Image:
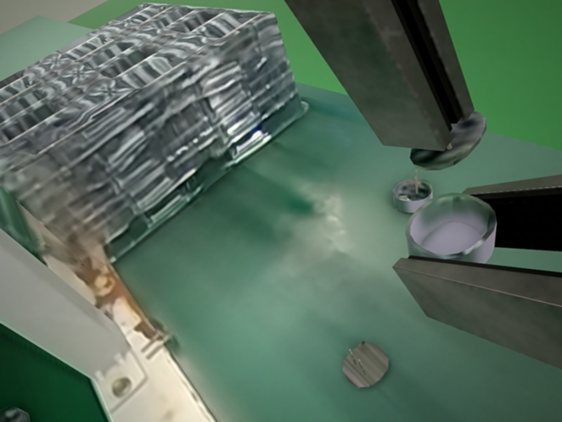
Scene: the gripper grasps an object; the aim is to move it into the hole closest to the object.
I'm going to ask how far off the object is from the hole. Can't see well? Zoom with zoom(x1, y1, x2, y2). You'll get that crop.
zoom(290, 70, 540, 320)
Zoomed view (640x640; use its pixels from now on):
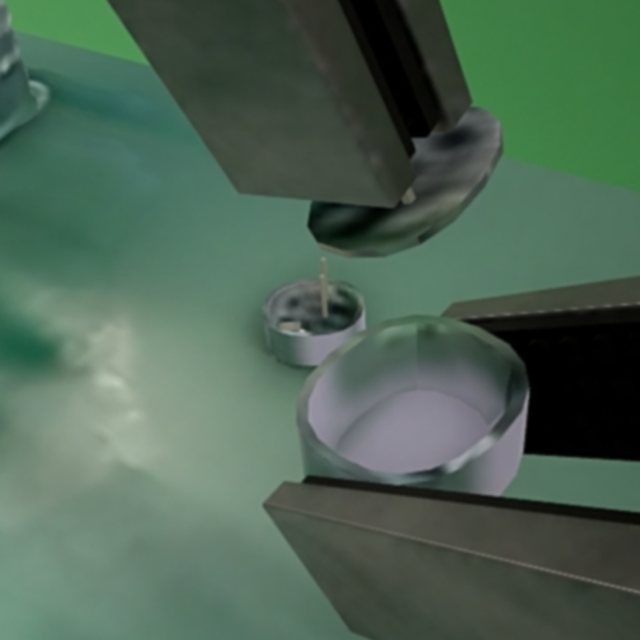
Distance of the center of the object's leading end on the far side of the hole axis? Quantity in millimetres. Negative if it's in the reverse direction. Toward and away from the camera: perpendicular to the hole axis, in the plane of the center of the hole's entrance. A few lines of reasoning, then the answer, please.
Leading end at [403, 183], hole at [409, 395]
Gap along the axis ≈ 19.1 mm
Pushed straight in, it lands at [405, 300]
Its miss has a component of 94.5 px away from the camera
Scale that way ≈ 5.8 px/mm
Offset = 94.5 / 5.8 = 16.3 mm
Answer: 16.3
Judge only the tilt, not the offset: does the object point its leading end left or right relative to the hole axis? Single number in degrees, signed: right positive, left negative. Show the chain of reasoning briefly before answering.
Leading end at [403, 183]
10 mm back along its center line: [371, 118]
If it were straight, that would be at [402, 110]
The difference has a component of 31.1 px left
At about 9.75 px/mm, that's 31.1 / 9.75 = 3.2 mm
Its top leans asin(3.2 / 10) = 19° that way, so its leading end points right
Answer: 19
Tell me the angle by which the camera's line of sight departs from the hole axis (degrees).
41 degrees
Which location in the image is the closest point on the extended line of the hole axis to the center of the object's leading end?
[407, 277]
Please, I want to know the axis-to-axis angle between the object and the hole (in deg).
19 degrees
